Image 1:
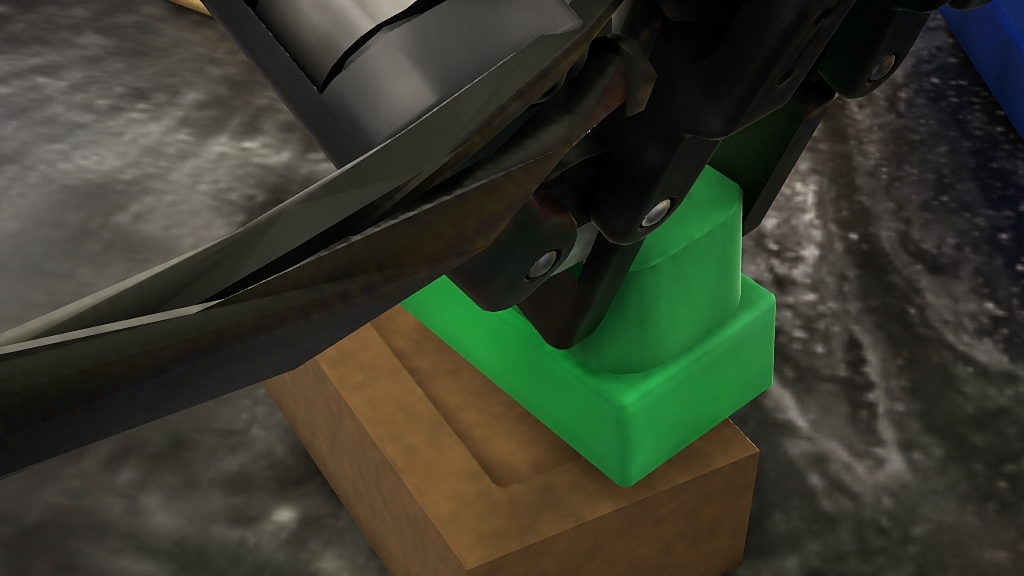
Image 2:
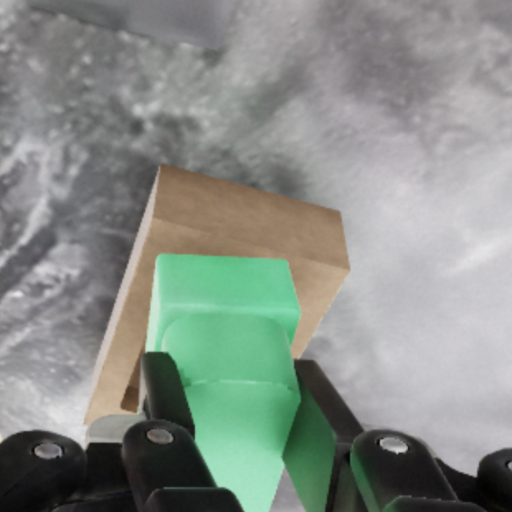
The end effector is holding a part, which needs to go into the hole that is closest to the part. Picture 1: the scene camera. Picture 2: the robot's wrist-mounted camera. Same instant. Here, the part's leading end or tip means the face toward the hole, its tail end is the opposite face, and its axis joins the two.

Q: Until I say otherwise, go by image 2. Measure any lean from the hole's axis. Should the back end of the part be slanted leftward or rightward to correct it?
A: It should be slanted leftward.

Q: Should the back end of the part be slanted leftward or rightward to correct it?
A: It should be slanted leftward.

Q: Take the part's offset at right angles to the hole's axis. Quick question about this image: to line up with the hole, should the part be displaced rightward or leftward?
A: It should be displaced leftward.

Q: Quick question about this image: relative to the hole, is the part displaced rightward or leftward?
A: It's displaced rightward.

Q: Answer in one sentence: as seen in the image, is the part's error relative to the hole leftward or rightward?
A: Its error is rightward.

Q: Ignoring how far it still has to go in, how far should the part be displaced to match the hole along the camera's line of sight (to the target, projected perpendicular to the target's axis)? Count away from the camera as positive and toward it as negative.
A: +19.1 mm

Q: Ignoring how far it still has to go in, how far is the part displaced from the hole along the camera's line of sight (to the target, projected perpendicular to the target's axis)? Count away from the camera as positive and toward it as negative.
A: -19.1 mm

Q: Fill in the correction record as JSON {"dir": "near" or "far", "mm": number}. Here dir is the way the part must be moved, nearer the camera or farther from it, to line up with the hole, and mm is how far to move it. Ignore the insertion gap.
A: {"dir": "far", "mm": 19.1}

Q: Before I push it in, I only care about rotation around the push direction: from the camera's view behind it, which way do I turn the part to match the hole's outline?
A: Clockwise

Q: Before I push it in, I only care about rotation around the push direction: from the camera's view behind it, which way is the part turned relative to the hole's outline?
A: Counterclockwise

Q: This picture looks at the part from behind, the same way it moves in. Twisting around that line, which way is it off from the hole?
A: Counterclockwise.
